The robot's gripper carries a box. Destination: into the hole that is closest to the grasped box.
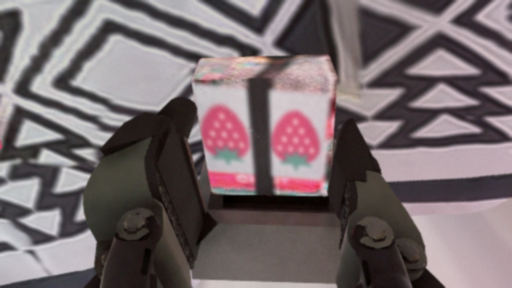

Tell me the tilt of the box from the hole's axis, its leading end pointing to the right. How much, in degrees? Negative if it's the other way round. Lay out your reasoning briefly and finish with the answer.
Leading end at [270, 181]
50 mm back along its center line: [274, 87]
If it were straight, that would be at [276, 79]
The difference has a component of 1.1 px to the left
At about 2.59 px/mm, that's 1.1 / 2.59 = 0.4 mm
Its back end leans asin(0.4 / 50) = 0° that way
Answer: 0
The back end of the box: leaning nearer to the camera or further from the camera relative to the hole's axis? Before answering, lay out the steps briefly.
If it were straight, the box would be seen about 54° from end-on
It's seen about 45° from end-on
Its back end leans 54 - 45 = 9° nearer to the camera, so its leading end points further from the camera
Answer: nearer
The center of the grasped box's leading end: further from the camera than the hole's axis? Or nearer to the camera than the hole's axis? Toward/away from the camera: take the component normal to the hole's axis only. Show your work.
Leading end at [270, 181], hole at [278, 195]
Gap along the axis ≈ 6.7 mm
Pushed straight in, it lands at [269, 193]
Its miss has a component of 2.1 px further from the camera
Scale that way ≈ 1.31 px/mm
Offset = 2.1 / 1.31 = 1.6 mm
Answer: further
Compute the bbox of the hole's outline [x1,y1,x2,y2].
[218, 182, 339, 211]
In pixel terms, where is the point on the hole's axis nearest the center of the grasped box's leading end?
[278, 184]
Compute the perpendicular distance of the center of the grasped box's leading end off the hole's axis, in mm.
4.5 mm
